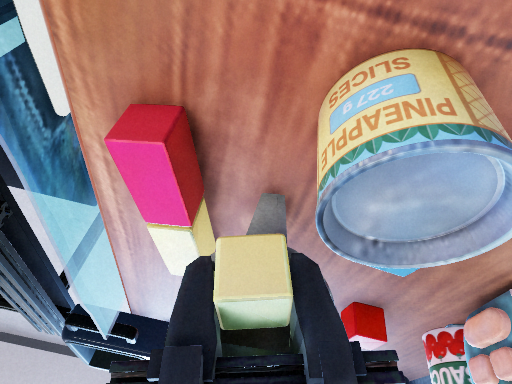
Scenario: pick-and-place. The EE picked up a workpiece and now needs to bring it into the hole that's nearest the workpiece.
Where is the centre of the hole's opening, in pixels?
(254, 307)
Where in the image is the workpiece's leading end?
(253, 297)
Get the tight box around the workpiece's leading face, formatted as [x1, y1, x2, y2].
[220, 267, 289, 331]
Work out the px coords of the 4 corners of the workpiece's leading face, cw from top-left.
(222, 270), (281, 267), (289, 327), (220, 331)
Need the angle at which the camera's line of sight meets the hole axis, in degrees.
22°
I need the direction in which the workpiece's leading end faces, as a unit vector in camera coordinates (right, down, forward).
[0.02, 0.69, 0.72]
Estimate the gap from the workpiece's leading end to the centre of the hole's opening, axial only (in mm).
1 mm
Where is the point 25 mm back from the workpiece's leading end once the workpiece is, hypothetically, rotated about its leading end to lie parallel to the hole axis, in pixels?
(250, 270)
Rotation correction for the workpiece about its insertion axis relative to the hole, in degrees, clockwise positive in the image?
+12
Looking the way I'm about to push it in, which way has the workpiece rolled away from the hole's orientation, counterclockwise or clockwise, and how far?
Counterclockwise, 12°.
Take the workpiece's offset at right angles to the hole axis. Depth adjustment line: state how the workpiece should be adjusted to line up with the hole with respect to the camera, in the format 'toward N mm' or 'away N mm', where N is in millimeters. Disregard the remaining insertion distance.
toward 5 mm
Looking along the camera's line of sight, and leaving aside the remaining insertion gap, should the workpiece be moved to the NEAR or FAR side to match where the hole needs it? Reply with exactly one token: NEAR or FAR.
NEAR
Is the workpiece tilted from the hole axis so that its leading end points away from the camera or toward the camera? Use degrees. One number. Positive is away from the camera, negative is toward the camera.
-1
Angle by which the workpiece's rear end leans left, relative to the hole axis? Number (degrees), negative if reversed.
-1
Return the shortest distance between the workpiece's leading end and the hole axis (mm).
5 mm
